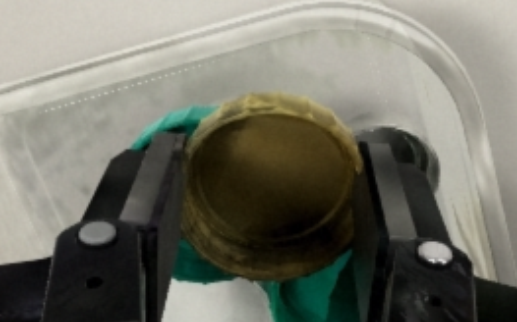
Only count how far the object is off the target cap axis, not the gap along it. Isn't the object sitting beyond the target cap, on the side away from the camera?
No
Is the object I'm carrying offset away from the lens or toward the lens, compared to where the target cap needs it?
It's offset toward the lens.
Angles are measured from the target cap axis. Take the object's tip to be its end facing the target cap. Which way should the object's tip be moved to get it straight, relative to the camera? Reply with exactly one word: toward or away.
away
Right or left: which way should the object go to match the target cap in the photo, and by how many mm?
Left, 14.2 mm
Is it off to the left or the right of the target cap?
right
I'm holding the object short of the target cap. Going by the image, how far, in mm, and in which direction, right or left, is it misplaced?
14.2 mm, right
